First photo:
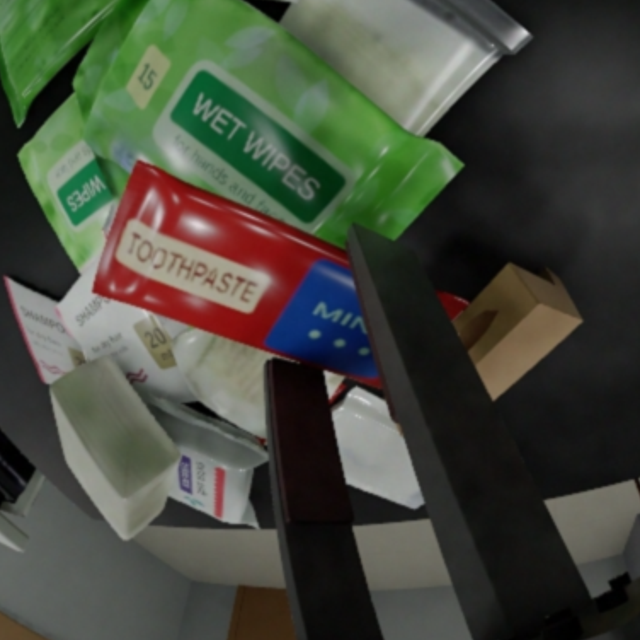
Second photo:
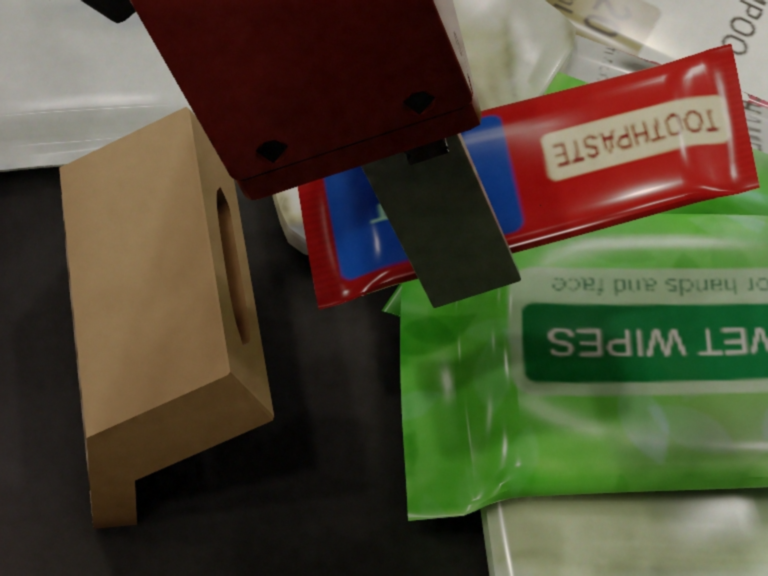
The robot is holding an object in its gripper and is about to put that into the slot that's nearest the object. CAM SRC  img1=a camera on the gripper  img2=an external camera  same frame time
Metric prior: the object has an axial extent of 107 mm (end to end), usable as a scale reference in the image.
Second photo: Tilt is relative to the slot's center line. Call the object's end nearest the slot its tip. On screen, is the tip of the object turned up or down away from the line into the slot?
up
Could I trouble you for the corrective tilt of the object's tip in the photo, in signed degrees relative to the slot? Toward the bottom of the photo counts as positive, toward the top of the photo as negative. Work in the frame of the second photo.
+9°
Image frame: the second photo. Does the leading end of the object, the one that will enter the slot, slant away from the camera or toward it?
toward
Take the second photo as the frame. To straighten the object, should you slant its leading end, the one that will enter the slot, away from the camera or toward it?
away
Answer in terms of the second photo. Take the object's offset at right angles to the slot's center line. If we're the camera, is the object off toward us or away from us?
toward us
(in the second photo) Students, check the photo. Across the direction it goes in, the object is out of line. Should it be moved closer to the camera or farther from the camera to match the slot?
Farther
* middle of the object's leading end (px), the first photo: (424, 350)
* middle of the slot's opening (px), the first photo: (452, 353)
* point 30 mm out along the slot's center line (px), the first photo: (392, 345)
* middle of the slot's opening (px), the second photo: (232, 264)
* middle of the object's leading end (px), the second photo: (303, 231)
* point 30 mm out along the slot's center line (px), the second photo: (345, 212)
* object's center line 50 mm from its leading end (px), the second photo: (514, 173)
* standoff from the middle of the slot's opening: 21 mm
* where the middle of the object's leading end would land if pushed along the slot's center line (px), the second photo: (225, 267)
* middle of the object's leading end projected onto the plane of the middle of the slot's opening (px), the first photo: (463, 355)
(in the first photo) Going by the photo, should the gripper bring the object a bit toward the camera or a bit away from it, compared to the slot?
A bit away from the camera, 6 mm.
